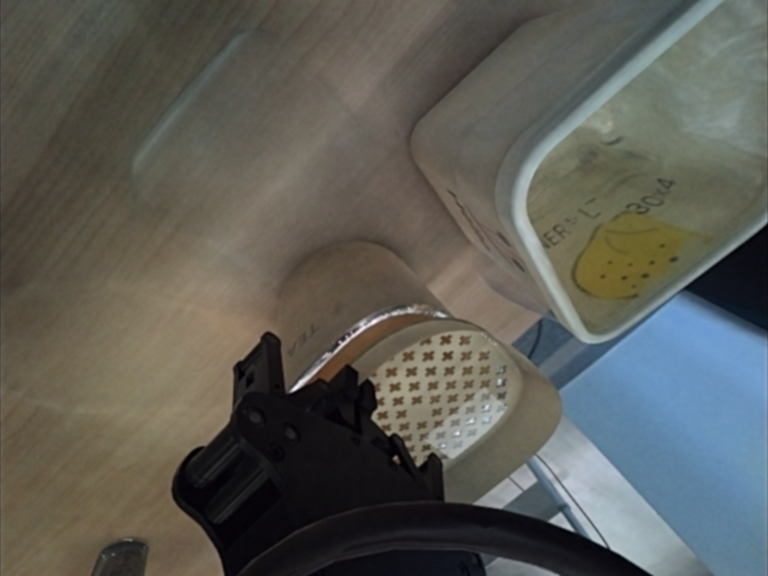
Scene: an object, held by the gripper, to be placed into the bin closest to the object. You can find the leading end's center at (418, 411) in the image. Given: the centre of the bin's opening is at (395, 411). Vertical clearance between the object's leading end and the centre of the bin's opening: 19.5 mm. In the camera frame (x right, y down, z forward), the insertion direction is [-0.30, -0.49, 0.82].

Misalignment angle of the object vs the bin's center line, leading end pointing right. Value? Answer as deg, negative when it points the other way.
3

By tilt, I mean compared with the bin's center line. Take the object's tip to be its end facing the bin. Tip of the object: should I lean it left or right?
Left.

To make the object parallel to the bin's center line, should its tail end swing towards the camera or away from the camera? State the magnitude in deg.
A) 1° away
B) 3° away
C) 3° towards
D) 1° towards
B

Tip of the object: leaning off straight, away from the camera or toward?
Away

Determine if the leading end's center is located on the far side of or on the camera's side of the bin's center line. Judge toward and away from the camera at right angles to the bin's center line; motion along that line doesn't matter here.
camera's side

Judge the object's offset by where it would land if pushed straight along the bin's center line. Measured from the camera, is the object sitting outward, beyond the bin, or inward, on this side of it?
Inward
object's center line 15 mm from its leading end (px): (427, 432)
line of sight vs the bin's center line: 54°
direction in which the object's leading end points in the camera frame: [-0.24, -0.47, 0.85]
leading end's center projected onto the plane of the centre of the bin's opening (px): (406, 387)
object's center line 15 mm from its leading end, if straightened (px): (428, 432)
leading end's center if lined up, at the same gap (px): (405, 436)
